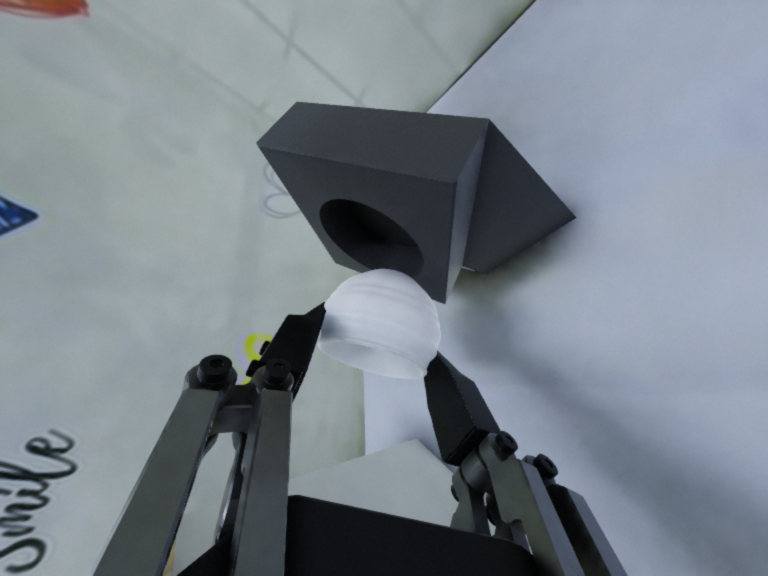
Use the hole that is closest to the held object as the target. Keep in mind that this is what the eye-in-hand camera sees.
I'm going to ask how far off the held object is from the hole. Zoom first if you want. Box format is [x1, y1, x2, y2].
[260, 120, 560, 420]
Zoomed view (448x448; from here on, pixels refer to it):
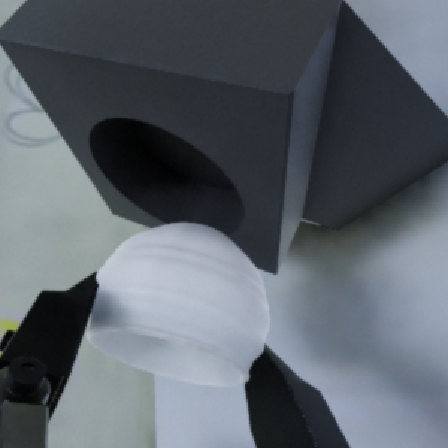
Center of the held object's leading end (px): (196, 245)
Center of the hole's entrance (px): (164, 186)
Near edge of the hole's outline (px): (182, 139)
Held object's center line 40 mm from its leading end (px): (169, 346)
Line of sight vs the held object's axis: 59°
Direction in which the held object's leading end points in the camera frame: [0.24, -0.84, 0.49]
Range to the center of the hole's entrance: 14.4 cm
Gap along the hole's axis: 14.4 mm
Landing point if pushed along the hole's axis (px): (213, 215)
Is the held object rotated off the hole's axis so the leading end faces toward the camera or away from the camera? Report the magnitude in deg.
Away, 11°
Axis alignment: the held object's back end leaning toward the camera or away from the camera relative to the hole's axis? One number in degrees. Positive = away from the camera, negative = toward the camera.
-11
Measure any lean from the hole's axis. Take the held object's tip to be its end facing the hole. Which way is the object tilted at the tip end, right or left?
Left
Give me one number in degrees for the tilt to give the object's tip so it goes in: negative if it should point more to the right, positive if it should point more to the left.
-10°
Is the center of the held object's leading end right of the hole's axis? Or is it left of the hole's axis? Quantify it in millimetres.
Right, 22.1 mm
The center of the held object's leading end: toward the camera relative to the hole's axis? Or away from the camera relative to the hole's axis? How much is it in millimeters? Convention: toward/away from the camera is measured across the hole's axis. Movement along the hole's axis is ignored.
Away, 0.8 mm
